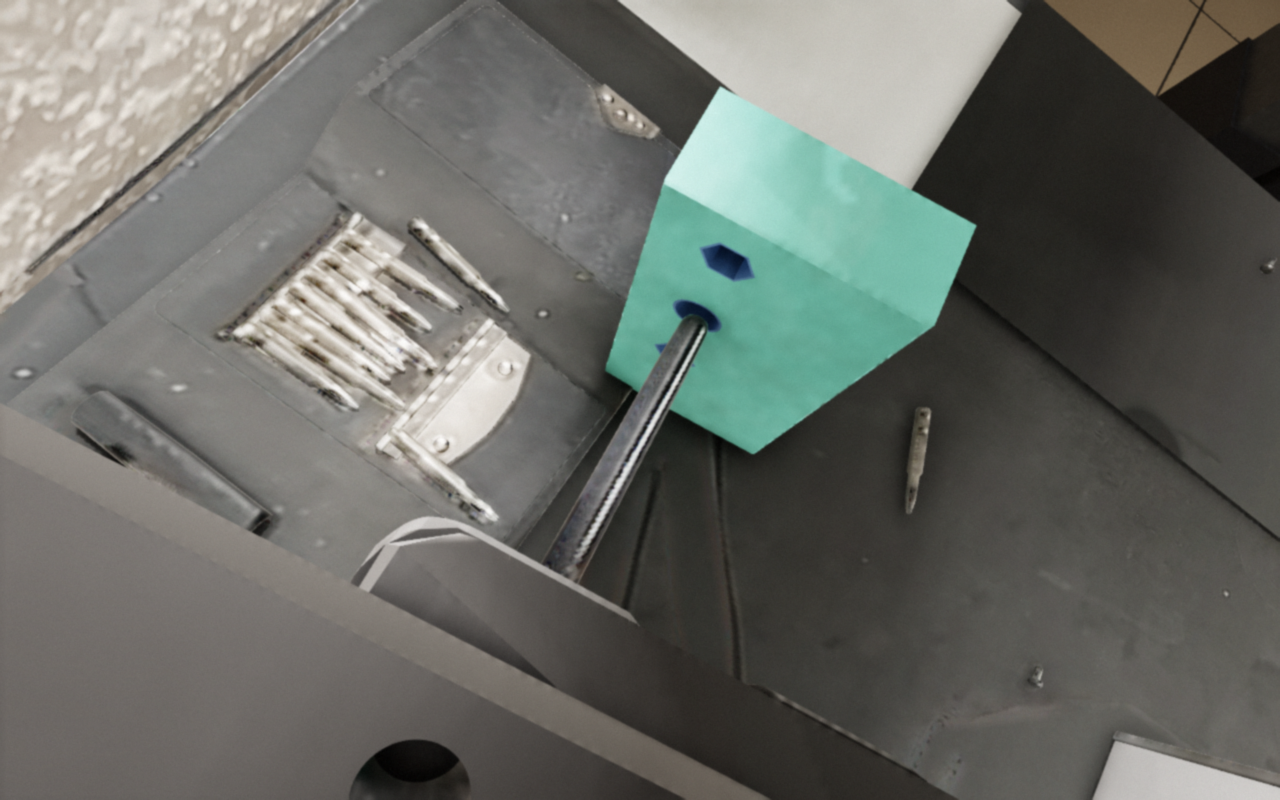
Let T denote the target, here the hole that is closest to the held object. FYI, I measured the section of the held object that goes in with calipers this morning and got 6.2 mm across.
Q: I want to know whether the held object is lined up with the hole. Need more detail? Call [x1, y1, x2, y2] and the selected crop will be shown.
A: [580, 260, 790, 470]
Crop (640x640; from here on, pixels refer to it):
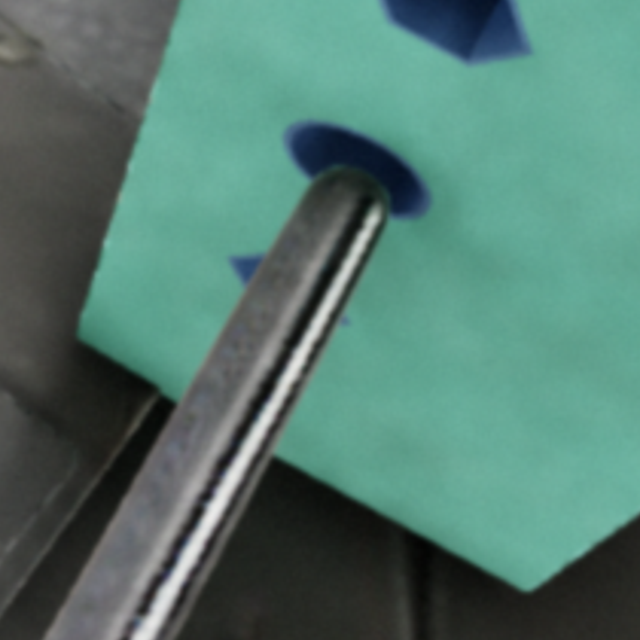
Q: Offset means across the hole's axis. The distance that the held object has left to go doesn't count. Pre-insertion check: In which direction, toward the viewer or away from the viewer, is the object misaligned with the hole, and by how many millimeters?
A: Toward the viewer, 4 mm
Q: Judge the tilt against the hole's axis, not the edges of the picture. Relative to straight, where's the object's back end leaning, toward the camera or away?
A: It's leaning away from the camera.
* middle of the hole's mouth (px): (356, 171)
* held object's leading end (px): (365, 173)
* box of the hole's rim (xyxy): [290, 125, 423, 215]
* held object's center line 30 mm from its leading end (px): (130, 603)
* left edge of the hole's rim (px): (291, 136)
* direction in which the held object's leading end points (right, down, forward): [0.47, -0.85, 0.25]
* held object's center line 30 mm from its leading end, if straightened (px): (135, 599)
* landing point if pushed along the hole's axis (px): (378, 149)
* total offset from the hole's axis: 4 mm
